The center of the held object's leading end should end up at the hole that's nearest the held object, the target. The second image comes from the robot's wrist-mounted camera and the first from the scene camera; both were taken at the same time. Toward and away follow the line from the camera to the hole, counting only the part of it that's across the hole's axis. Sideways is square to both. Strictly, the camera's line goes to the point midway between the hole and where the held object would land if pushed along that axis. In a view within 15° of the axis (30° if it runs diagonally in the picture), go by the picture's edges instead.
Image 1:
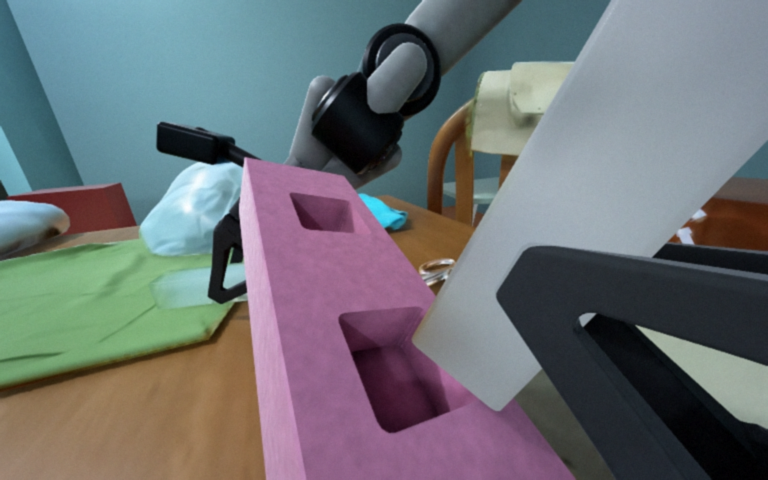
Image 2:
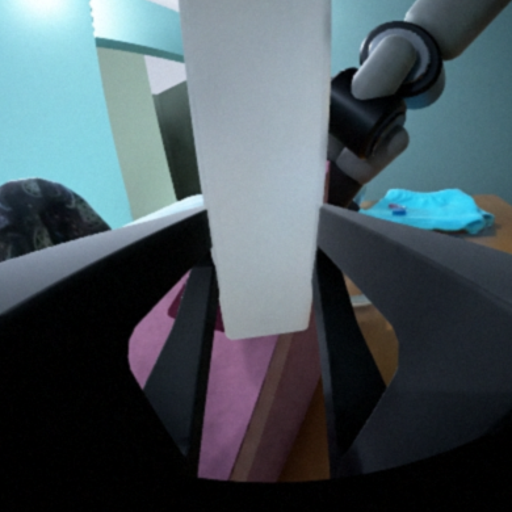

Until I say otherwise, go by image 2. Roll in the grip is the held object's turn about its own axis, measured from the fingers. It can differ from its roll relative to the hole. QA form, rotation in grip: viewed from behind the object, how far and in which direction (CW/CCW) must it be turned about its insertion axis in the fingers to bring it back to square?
11° CW
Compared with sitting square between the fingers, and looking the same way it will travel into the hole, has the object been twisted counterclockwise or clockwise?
counterclockwise
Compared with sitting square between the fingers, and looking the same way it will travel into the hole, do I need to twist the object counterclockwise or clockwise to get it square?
clockwise
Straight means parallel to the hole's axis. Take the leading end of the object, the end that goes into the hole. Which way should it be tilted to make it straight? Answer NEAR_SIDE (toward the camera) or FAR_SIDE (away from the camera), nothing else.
FAR_SIDE
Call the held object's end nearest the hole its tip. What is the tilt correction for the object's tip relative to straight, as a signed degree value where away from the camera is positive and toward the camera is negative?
+2°
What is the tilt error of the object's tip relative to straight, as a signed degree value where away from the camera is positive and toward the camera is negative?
-2°
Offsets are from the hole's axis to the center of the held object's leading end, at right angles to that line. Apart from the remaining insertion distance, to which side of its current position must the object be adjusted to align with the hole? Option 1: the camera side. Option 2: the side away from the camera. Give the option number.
2
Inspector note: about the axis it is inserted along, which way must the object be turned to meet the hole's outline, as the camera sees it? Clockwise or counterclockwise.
clockwise
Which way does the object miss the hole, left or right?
right
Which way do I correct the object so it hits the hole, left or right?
left
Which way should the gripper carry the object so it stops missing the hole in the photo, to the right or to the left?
It should carry it to the left.
